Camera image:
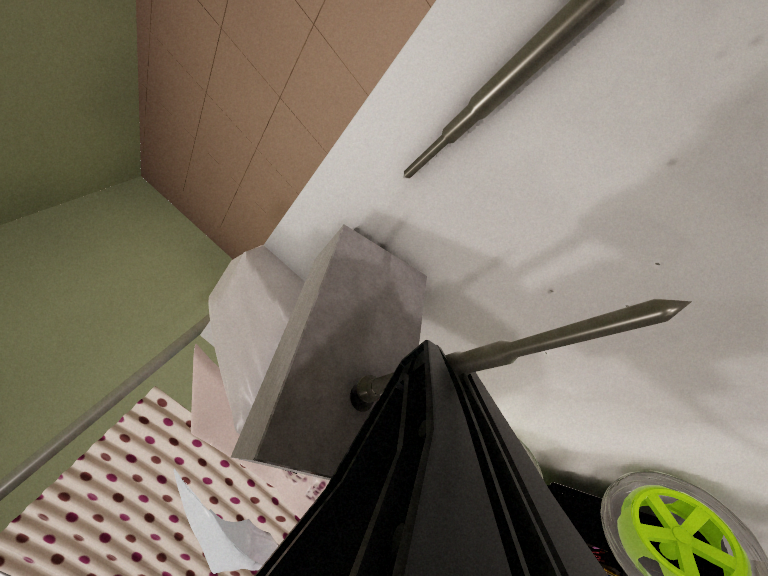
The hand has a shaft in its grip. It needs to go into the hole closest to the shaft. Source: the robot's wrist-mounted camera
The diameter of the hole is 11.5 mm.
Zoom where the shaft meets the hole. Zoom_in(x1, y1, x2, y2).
zoom_in(330, 320, 430, 420)
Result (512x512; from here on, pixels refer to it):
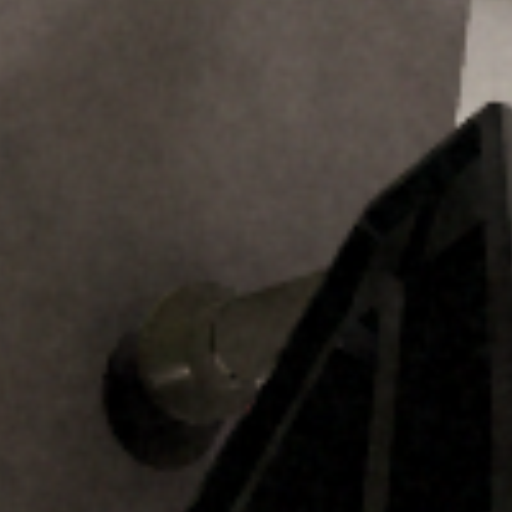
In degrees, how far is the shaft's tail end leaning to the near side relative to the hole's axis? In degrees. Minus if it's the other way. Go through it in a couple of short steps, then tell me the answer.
If it were straight, the shaft would be seen about 33° from end-on
It's seen about 23° from end-on
Its tail end leans 33 - 23 = 10° to the near side, so its leading end points to the far side
So: 10
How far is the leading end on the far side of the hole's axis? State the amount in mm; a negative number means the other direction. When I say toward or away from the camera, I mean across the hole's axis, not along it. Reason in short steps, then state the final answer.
Leading end at [195, 353], hole at [166, 392]
Gap along the axis ≈ 5.5 mm
Pushed straight in, it lands at [160, 363]
Its miss has a component of 0.3 px to the near side
Scale that way ≈ 10.75 px/mm
Offset = 0.3 / 10.75 = 0.0 mm
So: 0.0
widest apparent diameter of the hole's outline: 153 px
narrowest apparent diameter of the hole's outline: 124 px
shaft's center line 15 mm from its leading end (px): [276, 331]
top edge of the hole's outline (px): [150, 318]
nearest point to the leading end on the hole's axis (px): [202, 383]
